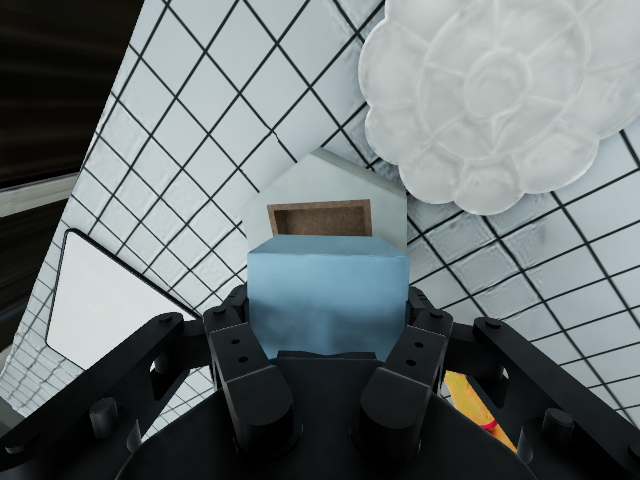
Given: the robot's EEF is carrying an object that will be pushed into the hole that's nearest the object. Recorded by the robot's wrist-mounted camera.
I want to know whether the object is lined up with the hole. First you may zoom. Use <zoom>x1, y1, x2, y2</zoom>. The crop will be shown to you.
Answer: <zoom>180, 110, 480, 410</zoom>
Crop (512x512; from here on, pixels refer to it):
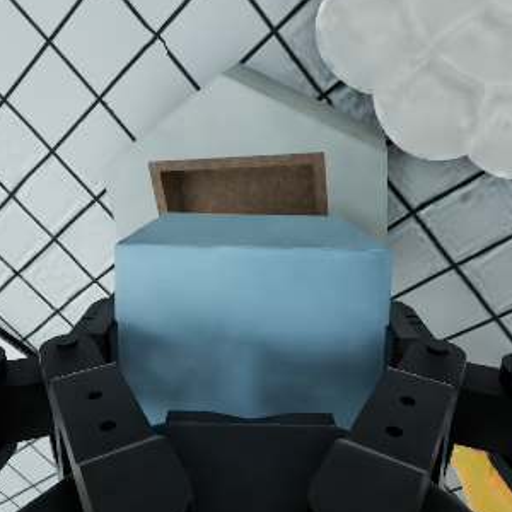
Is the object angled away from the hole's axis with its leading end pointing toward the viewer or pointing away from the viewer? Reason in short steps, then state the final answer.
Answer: Leading end at [250, 299]
50 mm back along its center line: [250, 347]
If it were straight, that would be at [218, 388]
The difference has a component of 42.3 px toward the viewer
At about 2.32 px/mm, that's 42.3 / 2.32 = 18.2 mm
Its rear end leans asin(18.2 / 50) = 21° that way, so its leading end points away from the viewer
Answer: away
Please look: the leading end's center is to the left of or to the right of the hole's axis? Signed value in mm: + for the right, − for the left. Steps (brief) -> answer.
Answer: Leading end at [250, 299], hole at [242, 238]
Gap along the axis ≈ 42.3 mm
Pushed straight in, it lands at [268, 249]
Its miss has a component of 28.1 px to the right
Scale that way ≈ 2.03 px/mm
Offset = 28.1 / 2.03 = 13.8 mm
Answer: +13.8
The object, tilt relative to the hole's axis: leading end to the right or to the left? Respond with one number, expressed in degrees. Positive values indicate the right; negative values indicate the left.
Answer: -5
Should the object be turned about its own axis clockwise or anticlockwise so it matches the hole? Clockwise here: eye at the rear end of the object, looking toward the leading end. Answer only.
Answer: anticlockwise
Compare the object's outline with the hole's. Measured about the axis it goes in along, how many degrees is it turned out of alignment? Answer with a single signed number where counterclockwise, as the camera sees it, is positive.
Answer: -6 degrees
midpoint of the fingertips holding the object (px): [250, 310]
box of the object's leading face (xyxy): [164, 211, 341, 382]
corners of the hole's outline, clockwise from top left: [158, 171], [313, 163], [322, 302], [185, 298]
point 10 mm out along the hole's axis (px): [237, 248]
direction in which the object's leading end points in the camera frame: [0.02, -0.13, 0.99]
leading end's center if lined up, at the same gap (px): [219, 285]
